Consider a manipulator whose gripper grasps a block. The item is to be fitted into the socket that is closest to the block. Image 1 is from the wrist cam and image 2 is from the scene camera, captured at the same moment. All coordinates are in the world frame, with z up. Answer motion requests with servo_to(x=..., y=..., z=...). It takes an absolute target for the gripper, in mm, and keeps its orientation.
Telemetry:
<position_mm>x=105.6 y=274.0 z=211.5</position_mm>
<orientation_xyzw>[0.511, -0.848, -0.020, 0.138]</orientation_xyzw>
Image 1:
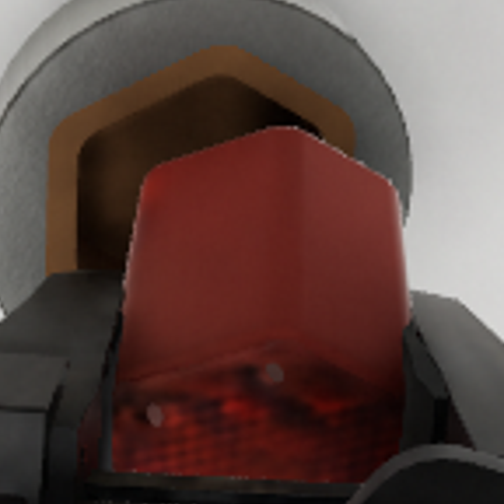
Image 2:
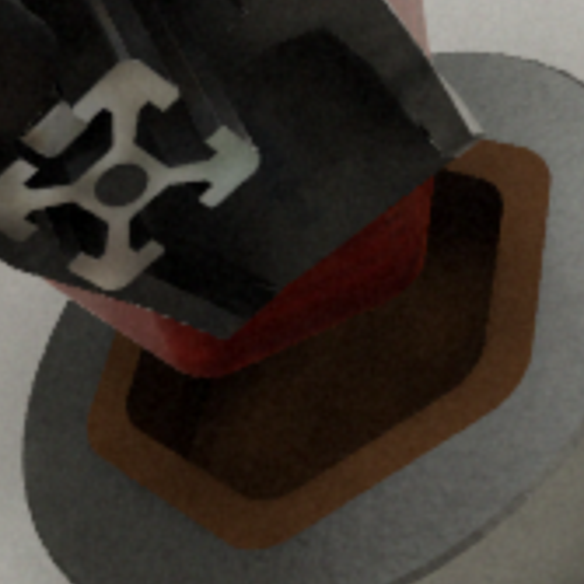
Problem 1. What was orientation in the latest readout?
[0.511, -0.848, -0.020, 0.138]
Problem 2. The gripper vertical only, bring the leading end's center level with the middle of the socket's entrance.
servo_to(x=105.6, y=274.0, z=202.6)
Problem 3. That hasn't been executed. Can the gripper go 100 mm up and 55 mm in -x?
servo_to(x=50.6, y=274.0, z=311.5)
